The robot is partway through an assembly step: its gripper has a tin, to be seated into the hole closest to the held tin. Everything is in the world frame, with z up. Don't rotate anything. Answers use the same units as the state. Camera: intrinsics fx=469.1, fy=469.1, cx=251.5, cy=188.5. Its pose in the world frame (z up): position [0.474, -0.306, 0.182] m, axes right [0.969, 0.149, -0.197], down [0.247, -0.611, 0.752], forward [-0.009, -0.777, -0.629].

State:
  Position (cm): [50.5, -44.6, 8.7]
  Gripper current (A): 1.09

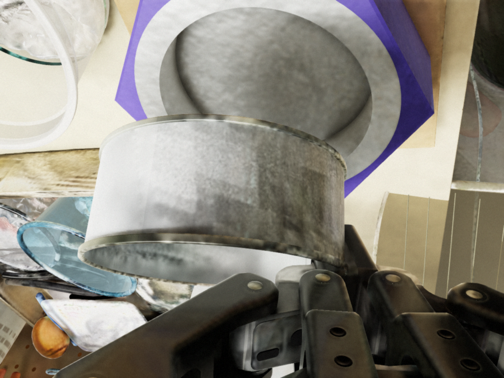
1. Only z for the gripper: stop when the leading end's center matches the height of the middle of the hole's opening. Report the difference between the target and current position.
[0.0, 0.0, -3.8]

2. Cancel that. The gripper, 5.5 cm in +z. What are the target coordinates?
[50.5, -44.6, 14.2]
